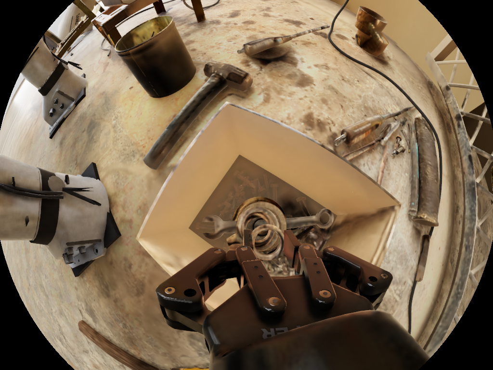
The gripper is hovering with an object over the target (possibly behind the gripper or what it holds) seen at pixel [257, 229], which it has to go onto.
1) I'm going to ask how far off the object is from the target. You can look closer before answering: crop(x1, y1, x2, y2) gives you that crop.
crop(220, 170, 320, 270)
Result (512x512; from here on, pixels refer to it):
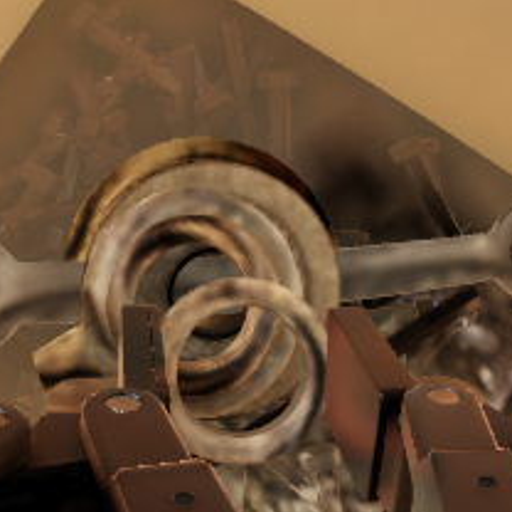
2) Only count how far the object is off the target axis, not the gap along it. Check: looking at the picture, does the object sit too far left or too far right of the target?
Too far right
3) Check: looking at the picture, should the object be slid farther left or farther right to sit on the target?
Farther left
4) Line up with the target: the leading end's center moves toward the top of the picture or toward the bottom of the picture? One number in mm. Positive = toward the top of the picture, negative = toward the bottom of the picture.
12.2
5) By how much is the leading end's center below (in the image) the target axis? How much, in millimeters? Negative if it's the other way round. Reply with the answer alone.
12.2
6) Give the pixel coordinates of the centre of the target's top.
(192, 306)
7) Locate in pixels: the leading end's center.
(238, 369)
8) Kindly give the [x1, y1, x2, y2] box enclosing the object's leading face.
[145, 277, 328, 458]
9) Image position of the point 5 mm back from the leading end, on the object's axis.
(242, 372)
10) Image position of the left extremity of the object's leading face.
(145, 371)
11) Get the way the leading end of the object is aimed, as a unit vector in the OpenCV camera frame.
[-0.04, 0.20, 0.98]
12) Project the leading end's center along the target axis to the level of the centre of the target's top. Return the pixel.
(237, 367)
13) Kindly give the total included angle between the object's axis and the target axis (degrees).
4 degrees
